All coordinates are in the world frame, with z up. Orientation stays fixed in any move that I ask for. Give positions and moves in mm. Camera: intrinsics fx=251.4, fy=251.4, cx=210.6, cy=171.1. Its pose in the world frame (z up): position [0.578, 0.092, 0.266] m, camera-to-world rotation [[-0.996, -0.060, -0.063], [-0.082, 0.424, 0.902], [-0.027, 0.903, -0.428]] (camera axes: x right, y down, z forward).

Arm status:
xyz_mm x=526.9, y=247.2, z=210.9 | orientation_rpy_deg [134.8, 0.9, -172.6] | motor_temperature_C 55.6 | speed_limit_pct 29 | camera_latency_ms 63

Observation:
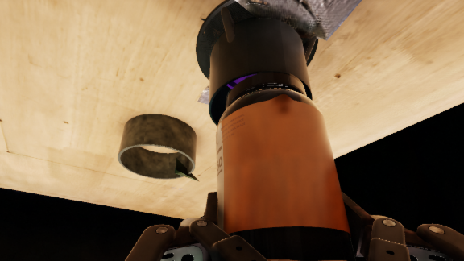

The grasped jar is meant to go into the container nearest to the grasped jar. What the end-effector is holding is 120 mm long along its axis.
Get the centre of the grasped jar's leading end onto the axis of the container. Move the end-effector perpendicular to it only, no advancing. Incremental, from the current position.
x=-0.7, y=16.7, z=0.0
